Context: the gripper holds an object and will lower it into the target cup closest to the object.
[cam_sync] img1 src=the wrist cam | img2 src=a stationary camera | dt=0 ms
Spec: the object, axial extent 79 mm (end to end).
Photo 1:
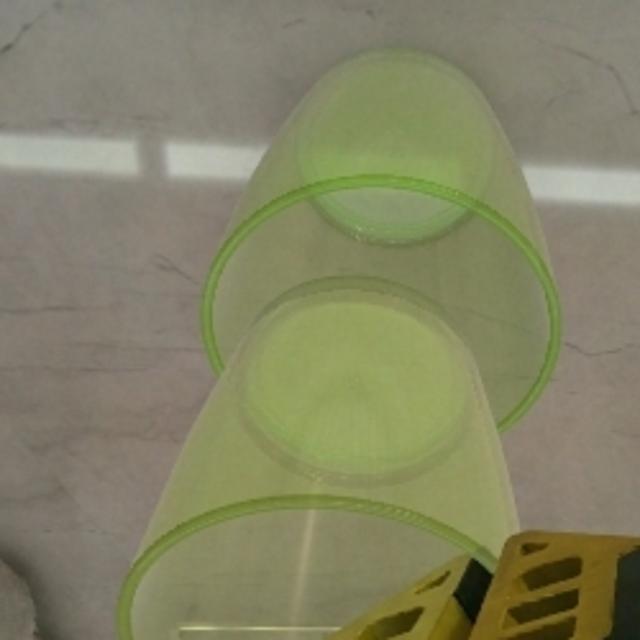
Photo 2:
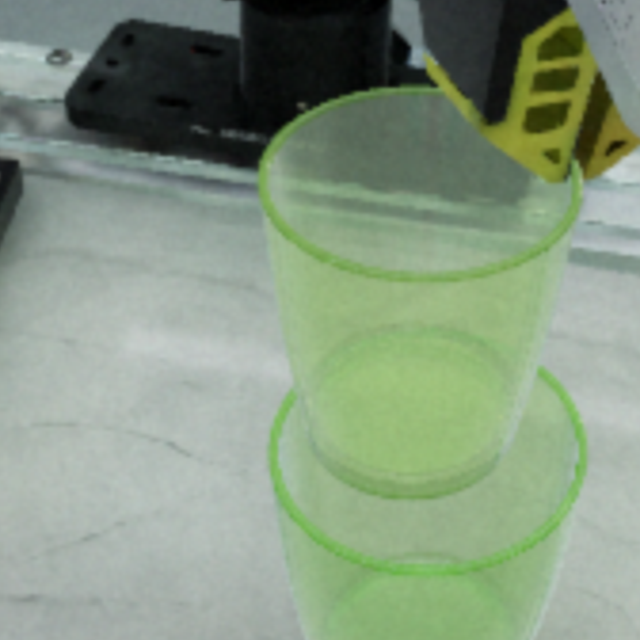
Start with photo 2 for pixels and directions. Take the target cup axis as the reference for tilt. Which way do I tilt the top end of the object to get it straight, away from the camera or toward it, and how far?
Toward the camera, 2 degrees

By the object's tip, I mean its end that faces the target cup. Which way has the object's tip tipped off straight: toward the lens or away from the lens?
Toward the lens, by 2°.

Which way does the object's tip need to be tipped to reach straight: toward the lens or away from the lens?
Away from the lens, by 2°.

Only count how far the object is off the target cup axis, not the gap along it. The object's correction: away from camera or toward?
Away from the camera.

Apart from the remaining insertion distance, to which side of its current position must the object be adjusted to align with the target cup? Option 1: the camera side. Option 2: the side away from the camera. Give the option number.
2

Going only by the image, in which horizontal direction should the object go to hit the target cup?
Rightward

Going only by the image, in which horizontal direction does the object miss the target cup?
Leftward

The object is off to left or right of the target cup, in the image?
Left
